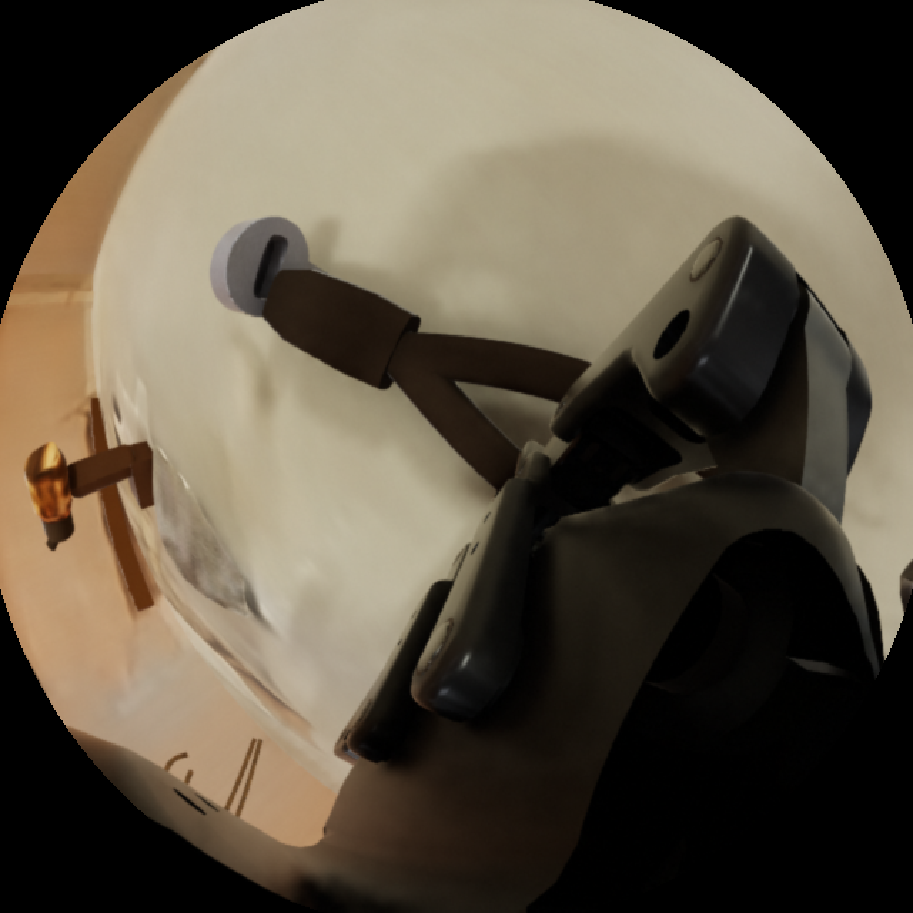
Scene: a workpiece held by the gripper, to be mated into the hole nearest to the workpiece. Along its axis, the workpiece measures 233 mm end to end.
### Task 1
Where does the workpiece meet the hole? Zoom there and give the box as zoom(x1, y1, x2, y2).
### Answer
zoom(180, 170, 450, 440)
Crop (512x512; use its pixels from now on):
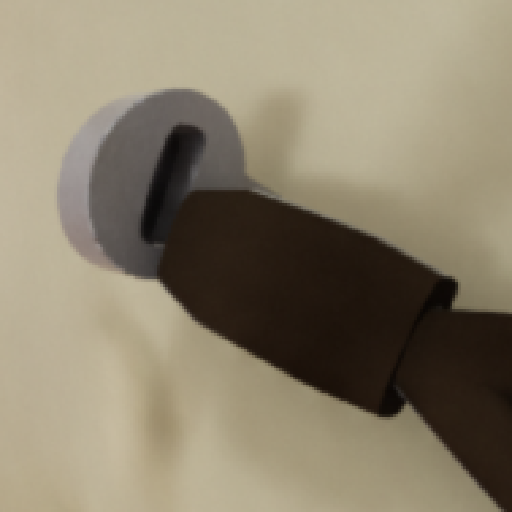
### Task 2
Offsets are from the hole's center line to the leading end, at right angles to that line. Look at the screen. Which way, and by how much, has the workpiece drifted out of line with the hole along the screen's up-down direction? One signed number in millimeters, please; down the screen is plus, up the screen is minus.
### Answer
+14.6 mm
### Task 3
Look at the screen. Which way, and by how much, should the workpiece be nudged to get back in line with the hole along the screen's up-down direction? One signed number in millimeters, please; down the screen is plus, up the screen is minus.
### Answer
-14.6 mm
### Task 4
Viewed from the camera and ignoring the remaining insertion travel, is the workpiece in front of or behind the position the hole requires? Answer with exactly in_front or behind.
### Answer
behind
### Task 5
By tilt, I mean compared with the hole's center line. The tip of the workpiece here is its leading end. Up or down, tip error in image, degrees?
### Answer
Up 7°
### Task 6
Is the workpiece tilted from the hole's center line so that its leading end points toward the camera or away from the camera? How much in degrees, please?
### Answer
toward, 4°
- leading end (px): (185, 238)
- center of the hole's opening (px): (172, 184)
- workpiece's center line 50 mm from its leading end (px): (314, 290)
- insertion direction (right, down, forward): [-0.89, -0.40, 0.24]
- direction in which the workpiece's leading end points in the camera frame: [-0.87, -0.48, 0.13]
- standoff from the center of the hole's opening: 4.2 mm
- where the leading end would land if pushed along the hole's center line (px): (177, 237)
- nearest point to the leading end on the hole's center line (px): (181, 185)
